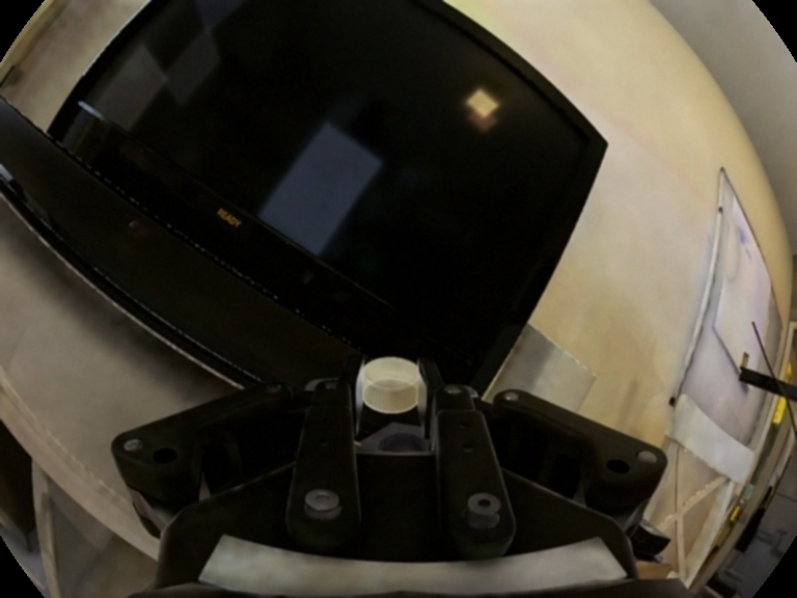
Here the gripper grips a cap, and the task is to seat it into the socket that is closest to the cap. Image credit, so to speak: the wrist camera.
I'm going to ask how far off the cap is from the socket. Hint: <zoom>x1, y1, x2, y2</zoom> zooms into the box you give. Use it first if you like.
<zoom>290, 330, 510, 550</zoom>
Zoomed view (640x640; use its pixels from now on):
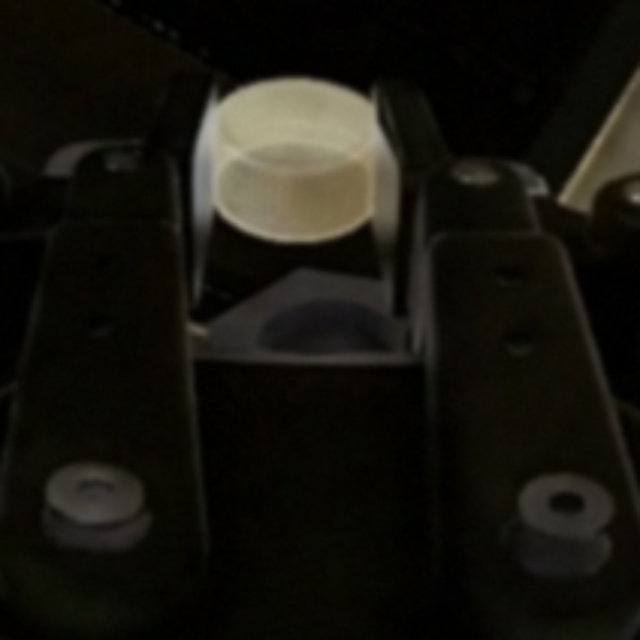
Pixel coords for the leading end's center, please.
(295, 187)
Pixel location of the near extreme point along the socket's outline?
(331, 399)
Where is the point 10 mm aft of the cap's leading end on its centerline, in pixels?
(297, 135)
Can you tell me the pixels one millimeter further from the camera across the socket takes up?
3.5
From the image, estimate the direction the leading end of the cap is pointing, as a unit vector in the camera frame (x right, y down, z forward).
[-0.04, 0.94, 0.34]
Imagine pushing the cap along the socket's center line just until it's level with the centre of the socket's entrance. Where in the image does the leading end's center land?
(312, 395)
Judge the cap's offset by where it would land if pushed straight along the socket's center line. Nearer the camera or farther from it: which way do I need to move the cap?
Farther from it.
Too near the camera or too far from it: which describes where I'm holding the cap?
Too near the camera.
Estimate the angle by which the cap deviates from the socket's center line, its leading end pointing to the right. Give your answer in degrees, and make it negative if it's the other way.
-5.0
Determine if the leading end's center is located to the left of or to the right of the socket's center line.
Left
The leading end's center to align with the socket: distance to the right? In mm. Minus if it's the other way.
3.4
